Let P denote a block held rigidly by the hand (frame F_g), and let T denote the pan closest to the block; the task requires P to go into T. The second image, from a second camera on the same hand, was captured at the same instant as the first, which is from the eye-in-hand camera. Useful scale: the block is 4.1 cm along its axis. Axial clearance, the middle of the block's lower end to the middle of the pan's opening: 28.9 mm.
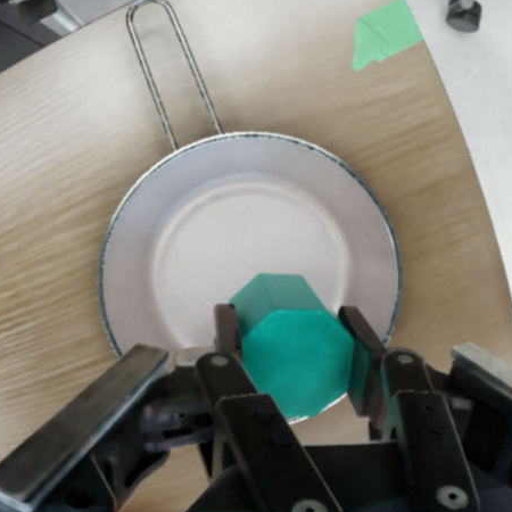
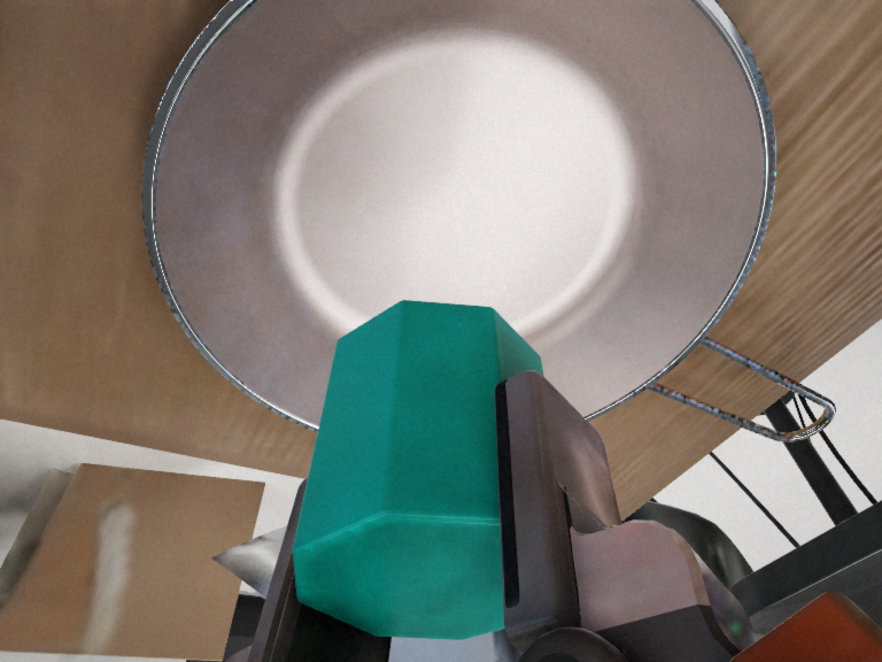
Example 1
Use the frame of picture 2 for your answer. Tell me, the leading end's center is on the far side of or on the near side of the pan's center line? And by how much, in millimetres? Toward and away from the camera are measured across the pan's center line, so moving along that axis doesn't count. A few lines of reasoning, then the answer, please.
Picture 2: leading end at (435,376), pan at (464,274)
Picture 1: leading end at (276,319), pan at (252,291)
Let g be the gap along the axis, d the offset away from picture 2's camera, and s the offset to the right in picture 2
s ≈ -8.7 mm
In picture 2 it looks 18.2 mm out along the axis: 0.6 g + 0.8 d + 0.04 s = 18.2
In picture 1 it looks 12.2 mm out along the axis: 0.25 g - 0.68 d - 0.69 s = 12.2
Solving: g = 28.9 mm, d = 1.5 mm
Answer: far side, 1.5 mm
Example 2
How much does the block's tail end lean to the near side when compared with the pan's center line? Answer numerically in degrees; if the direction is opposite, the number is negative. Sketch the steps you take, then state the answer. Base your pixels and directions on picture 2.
If it were straight, the block would be seen about 47° from end-on
It's seen about 46° from end-on
Its tail end leans 47 - 46 = 1° to the near side, so its leading end points to the far side
Answer: +1
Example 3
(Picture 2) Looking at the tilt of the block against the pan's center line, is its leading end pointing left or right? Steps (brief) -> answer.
Leading end at (435,376)
30 mm back along its center line: (433,518)
If it were straight, that would be at (449,518)
The difference has a component of 15.6 px left
At about 6.52 px/mm, that's 15.6 / 6.52 = 2.4 mm
Its tail end leans asin(2.4 / 30) = 5° that way, so its leading end points right
Answer: right
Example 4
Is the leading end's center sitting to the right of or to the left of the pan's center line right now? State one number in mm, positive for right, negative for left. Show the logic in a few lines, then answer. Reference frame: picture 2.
Leading end at (435,376), pan at (464,274)
Gap along the axis ≈ 28.9 mm
Pushed straight in, it lands at (427,284)
Its miss has a component of 37.7 px left
Scale that way ≈ 4.35 px/mm
Offset = 37.7 / 4.35 = 8.7 mm
Answer: -8.7
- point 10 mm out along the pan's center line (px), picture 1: (253,297)
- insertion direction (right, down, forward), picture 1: [0.07, -0.20, 0.98]
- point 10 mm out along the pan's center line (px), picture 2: (468,302)
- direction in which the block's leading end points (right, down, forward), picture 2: [0.01, -0.66, 0.75]
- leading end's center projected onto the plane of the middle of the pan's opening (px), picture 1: (270,299)
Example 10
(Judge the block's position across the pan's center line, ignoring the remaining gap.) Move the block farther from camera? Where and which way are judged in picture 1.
No
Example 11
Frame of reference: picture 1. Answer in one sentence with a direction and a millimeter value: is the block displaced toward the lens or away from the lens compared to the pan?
It is displaced 5.6 mm away from the lens.
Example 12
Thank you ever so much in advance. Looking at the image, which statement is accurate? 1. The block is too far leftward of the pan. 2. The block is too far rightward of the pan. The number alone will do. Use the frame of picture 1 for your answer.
2
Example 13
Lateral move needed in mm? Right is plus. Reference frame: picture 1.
-6.8 mm
